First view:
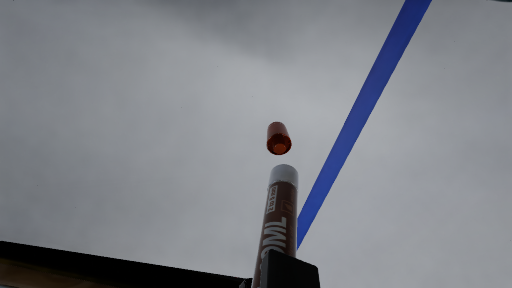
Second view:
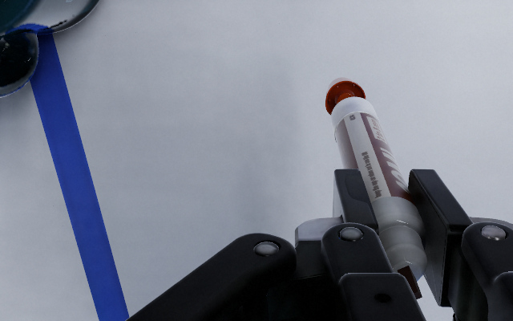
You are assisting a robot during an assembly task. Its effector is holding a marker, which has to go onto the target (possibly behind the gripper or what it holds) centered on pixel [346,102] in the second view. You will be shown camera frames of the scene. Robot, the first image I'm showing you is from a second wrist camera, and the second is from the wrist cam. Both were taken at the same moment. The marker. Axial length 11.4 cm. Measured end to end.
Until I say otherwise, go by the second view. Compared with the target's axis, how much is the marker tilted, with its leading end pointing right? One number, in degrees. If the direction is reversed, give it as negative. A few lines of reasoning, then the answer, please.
Leading end at [353, 117]
50 mm back along its center line: [372, 173]
If it were straight, that would be at [367, 150]
The difference has a component of 6.1 px right
At about 3.16 px/mm, that's 6.1 / 3.16 = 1.9 mm
Its tail end leans asin(1.9 / 50) = 2° that way, so its leading end points left
Answer: -2

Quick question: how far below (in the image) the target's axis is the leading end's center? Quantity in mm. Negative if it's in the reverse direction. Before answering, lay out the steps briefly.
Leading end at [353, 117], target at [346, 102]
Gap along the axis ≈ 31.2 mm
Pushed straight on, it lands at [346, 102]
Its miss has a component of 0.0 px toward the top of the picture
Scale that way ≈ 2.2 px/mm
Offset = 0.0 / 2.2 = 0.0 mm
Answer: 0.0

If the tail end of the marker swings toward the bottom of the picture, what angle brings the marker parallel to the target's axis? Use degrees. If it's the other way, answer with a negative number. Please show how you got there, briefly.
Leading end at [353, 117]
50 mm back along its center line: [372, 173]
If it were straight, that would be at [367, 150]
The difference has a component of 23.1 px toward the bottom of the picture
At about 3.01 px/mm, that's 23.1 / 3.01 = 7.7 mm
Its tail end leans asin(7.7 / 50) = 9° that way, so its leading end points toward the top of the picture
Answer: -9

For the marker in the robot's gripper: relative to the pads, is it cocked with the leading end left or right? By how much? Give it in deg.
0°
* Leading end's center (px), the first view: [284, 175]
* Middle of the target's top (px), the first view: [279, 148]
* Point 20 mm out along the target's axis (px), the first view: [282, 165]
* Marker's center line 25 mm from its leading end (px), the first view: [281, 202]
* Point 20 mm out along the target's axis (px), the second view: [350, 111]
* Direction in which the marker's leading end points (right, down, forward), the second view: [0.02, -0.43, 0.90]
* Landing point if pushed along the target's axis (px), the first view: [279, 148]

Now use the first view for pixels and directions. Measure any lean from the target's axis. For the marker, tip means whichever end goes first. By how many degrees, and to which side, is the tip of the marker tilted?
8° to the right

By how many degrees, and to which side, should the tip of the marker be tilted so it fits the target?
8° to the left
